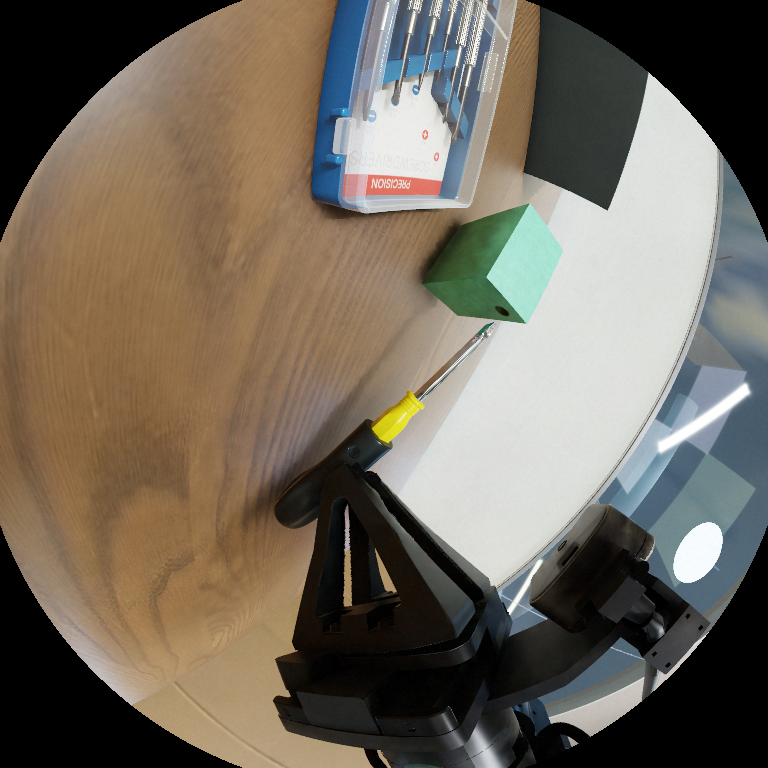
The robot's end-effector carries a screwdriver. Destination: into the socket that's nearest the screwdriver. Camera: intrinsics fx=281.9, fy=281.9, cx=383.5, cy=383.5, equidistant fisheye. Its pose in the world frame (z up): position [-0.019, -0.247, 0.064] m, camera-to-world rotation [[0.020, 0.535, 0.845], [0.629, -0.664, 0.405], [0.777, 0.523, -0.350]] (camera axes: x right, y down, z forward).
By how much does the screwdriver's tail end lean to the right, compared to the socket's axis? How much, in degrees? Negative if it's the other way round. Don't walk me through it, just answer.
-14
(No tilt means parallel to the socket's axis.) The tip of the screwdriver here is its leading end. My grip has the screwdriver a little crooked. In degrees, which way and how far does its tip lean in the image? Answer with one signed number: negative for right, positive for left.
-14°
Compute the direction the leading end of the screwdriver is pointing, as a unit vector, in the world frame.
[-0.49, 0.83, 0.25]
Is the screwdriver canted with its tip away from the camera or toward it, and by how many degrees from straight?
Tip toward the camera, 5°
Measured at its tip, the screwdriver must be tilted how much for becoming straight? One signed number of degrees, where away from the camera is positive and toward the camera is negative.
+5°
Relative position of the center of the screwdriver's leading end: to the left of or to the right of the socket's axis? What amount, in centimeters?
0.03 cm left
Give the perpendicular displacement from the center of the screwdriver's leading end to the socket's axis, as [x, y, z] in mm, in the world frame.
[0.1, 0.1, 0.3]
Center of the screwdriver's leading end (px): x=494, y=323
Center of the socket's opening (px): x=502, y=311
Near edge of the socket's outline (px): x=503, y=308
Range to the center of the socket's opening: 12.9 cm
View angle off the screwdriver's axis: 75 degrees
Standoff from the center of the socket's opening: 0.68 cm
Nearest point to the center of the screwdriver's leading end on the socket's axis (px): x=495, y=323
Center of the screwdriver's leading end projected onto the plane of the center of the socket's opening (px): x=501, y=310
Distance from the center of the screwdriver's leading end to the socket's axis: 0.03 cm
